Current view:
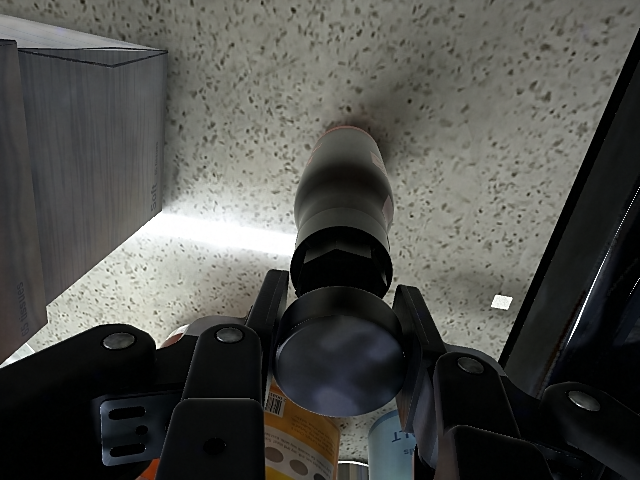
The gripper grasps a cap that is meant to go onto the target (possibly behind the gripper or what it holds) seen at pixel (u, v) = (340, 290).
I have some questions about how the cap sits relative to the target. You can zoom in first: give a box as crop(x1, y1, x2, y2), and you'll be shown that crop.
crop(250, 220, 470, 440)
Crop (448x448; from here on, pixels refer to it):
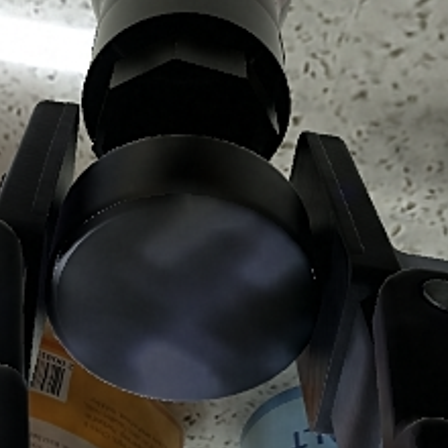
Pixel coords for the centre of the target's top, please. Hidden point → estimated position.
[183, 142]
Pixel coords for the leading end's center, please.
[182, 236]
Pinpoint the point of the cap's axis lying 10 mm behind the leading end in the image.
[181, 292]
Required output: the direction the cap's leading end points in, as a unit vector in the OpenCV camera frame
[0.05, -0.44, 0.90]
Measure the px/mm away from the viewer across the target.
5.9
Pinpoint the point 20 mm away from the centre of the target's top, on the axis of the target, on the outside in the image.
[180, 229]
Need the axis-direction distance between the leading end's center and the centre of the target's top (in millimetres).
15.9 mm
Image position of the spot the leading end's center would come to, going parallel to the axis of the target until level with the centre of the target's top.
[184, 168]
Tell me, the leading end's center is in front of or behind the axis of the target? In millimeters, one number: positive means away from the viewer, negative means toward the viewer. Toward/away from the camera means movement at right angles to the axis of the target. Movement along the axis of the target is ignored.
4.3
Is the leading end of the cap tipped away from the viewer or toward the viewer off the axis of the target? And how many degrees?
toward, 1.5°
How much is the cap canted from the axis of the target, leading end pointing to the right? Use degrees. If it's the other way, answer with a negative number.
-0.8
